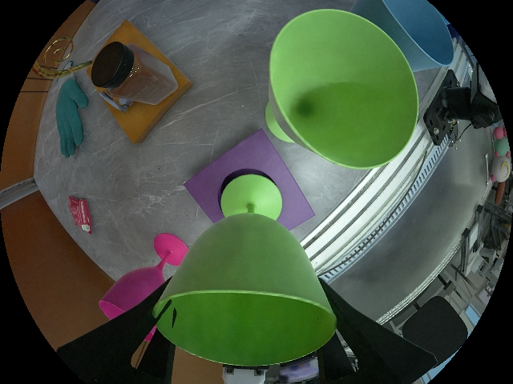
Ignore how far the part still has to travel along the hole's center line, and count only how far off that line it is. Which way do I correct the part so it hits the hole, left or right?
left

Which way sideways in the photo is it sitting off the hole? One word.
right

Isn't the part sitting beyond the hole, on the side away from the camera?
Yes

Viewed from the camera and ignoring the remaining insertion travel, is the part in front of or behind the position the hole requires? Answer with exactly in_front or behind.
behind

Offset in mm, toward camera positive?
-5.1 mm
